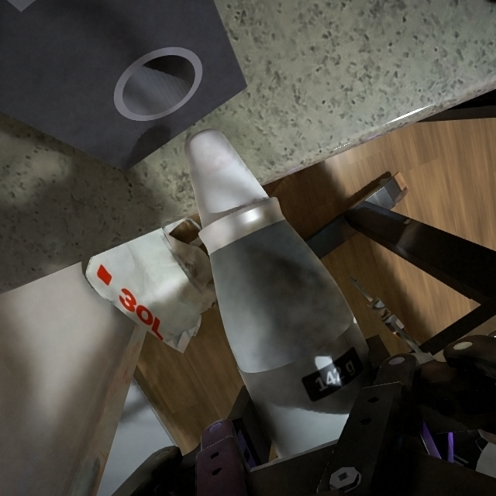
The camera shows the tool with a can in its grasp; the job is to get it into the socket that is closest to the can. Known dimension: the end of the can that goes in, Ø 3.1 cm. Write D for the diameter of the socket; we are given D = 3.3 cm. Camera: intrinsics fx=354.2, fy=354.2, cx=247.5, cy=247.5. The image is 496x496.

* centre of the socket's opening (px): [160, 87]
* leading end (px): [200, 136]
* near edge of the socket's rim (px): [144, 63]
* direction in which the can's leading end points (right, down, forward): [-0.42, -0.91, 0.02]
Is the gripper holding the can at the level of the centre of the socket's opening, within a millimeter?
no
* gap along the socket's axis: 24.4 mm
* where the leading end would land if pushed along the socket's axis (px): [173, 91]
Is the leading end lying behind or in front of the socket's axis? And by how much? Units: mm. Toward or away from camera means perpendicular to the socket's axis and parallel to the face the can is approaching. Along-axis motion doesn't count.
6.9 mm behind
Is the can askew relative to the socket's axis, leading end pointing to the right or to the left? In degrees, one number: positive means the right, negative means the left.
6
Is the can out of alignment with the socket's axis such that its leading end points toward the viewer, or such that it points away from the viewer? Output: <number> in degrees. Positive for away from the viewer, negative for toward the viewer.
-7
